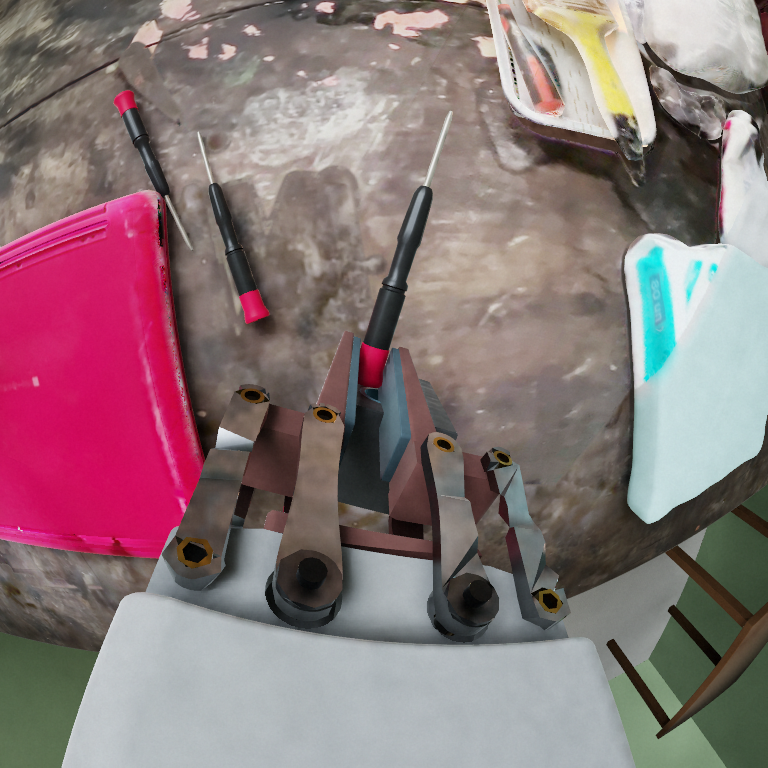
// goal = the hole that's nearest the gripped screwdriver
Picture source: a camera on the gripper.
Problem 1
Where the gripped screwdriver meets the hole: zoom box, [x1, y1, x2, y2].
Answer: [280, 260, 460, 440]
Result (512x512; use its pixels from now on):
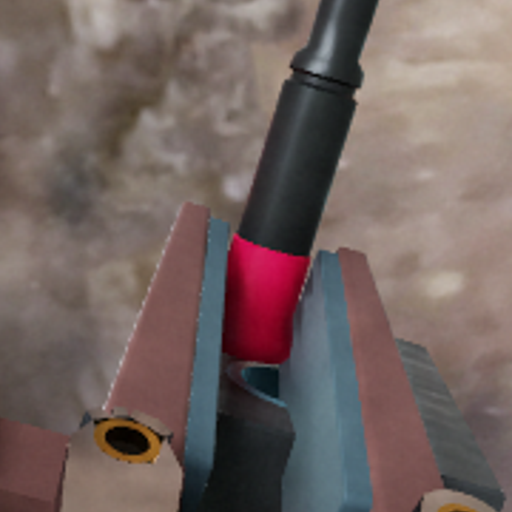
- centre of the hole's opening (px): (304, 390)
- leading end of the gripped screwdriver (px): (241, 347)
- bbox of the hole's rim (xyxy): [240, 366, 368, 416]
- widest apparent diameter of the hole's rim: 133 px
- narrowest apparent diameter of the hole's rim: 33 px
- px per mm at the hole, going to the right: 6.8
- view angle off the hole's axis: 76 deg
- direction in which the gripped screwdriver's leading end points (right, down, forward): [-0.29, 0.93, 0.23]
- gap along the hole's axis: 4 mm
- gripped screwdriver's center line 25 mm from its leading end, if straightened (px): (290, 183)
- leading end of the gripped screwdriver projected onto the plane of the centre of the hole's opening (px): (235, 370)
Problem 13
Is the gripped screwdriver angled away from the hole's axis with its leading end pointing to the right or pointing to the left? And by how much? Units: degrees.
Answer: 1 deg left
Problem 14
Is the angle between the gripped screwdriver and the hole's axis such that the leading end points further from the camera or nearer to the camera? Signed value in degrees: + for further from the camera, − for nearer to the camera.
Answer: 1
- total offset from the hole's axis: 11 mm
